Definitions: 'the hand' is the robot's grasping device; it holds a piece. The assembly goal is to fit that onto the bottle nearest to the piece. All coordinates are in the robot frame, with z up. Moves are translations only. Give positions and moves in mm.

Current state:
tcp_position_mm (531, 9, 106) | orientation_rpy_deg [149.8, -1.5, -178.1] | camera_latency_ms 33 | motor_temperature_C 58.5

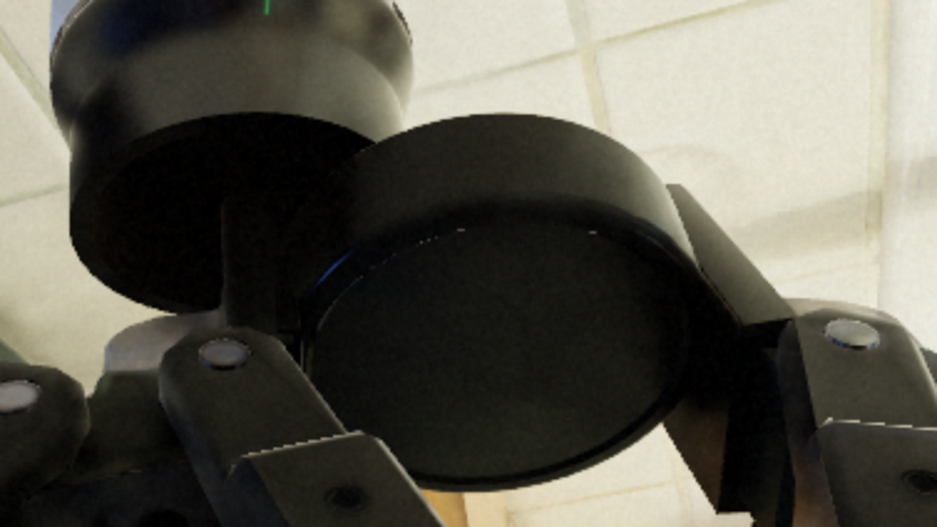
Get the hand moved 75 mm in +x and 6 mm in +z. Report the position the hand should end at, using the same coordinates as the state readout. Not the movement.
(606, 9, 112)
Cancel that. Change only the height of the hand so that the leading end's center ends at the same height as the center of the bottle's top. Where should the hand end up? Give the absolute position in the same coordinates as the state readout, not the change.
(531, 9, 98)
